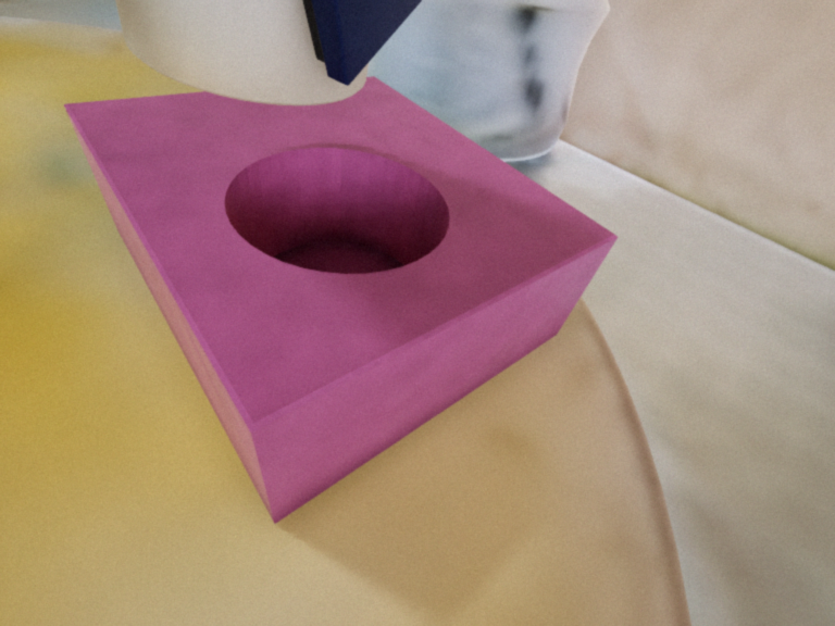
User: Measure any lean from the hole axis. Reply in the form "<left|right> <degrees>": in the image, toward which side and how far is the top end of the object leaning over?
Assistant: right 4.4
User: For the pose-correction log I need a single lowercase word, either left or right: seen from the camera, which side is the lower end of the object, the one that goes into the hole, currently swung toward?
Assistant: left
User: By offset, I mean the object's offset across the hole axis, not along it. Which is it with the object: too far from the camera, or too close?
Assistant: Too far from the camera, 16.3 mm.
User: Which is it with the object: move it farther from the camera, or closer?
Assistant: Move it closer to the camera, 16.3 mm.
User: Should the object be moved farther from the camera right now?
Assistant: No
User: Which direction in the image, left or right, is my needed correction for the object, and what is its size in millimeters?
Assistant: Right, 15.9 mm
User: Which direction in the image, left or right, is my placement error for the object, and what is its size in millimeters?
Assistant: Left, 15.9 mm
